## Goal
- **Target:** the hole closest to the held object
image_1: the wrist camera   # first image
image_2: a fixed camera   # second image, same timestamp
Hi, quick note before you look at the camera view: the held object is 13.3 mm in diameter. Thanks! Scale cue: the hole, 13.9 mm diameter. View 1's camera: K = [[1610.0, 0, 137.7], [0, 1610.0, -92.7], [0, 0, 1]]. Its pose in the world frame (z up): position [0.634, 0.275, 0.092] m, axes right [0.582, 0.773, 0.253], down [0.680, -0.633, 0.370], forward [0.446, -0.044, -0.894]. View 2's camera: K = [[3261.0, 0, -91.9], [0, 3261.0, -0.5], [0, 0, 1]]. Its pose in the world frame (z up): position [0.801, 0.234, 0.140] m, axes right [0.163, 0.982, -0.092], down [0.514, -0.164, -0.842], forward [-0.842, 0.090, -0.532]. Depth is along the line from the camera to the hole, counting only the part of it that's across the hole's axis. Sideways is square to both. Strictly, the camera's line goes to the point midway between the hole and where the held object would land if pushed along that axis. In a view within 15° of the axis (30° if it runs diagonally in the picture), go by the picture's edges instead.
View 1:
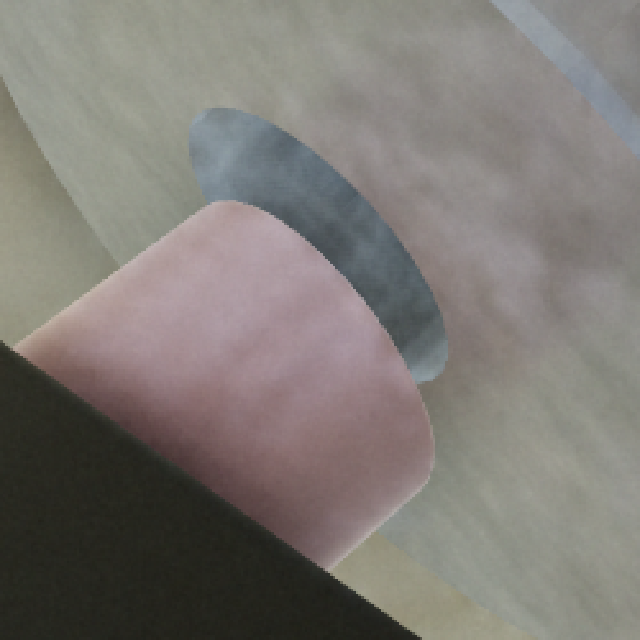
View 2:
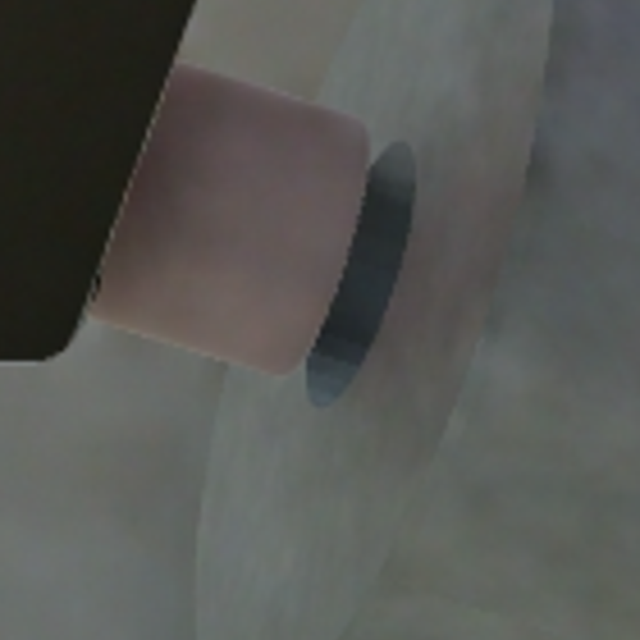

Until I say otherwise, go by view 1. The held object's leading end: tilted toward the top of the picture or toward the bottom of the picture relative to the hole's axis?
down
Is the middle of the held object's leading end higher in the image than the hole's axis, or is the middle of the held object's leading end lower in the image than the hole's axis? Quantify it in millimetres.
2.7 mm lower
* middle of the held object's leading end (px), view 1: (318, 337)
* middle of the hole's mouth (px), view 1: (310, 245)
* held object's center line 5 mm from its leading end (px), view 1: (221, 414)
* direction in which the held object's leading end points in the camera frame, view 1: [0.78, -0.48, 0.40]
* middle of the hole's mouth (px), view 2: (359, 273)
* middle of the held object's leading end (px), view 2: (329, 250)
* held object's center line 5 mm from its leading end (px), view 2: (231, 219)
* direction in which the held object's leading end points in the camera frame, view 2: [0.95, 0.30, 0.01]
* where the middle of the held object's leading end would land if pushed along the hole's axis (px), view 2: (376, 266)
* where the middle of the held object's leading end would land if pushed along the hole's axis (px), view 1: (359, 295)
